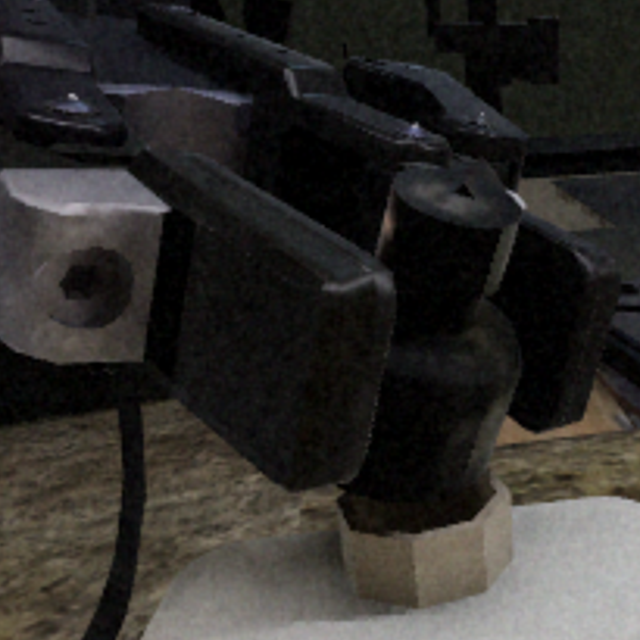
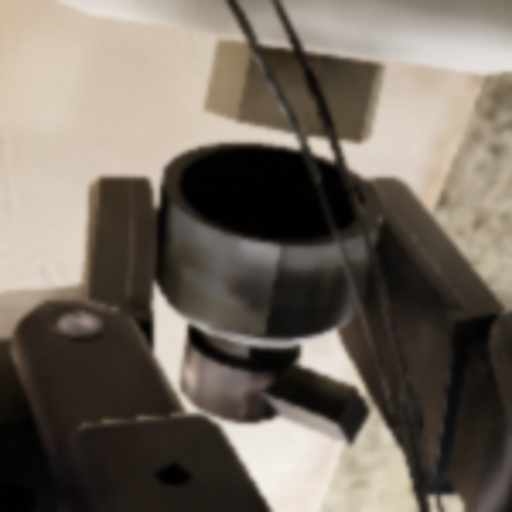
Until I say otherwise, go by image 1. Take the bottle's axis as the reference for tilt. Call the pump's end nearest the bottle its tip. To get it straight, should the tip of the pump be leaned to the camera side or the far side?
Lean it 14.7° to the camera side.
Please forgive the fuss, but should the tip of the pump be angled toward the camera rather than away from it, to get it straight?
Yes
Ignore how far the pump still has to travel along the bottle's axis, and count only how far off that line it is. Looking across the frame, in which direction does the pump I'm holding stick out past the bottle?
To the left.
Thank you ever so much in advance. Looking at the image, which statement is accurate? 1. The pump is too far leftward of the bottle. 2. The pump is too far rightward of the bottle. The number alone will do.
1
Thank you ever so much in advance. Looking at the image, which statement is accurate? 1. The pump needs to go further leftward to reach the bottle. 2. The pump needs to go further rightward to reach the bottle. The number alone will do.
2
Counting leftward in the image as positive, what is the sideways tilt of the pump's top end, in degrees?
-17.4°
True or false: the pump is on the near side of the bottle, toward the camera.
False
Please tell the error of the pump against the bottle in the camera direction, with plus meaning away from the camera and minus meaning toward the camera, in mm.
+2.3 mm
